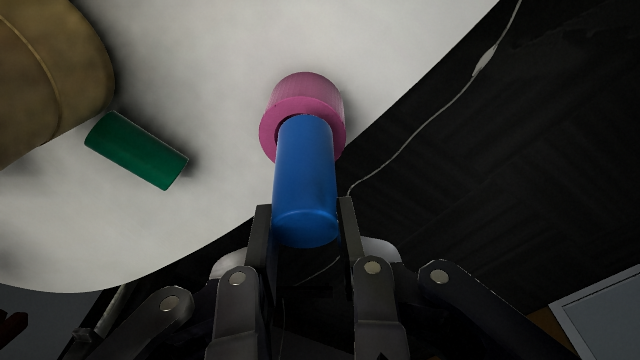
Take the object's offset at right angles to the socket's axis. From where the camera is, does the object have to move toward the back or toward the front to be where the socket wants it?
back
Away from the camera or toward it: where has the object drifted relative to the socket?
Toward it
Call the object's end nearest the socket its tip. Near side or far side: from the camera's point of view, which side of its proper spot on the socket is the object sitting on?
Near side
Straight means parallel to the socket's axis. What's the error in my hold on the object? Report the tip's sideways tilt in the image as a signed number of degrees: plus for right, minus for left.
-5°
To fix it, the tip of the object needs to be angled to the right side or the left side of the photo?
It needs to be angled to the right side.
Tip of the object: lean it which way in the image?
Right
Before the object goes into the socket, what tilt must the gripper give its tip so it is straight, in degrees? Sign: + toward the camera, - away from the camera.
-10°
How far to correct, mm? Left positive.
1.6 mm
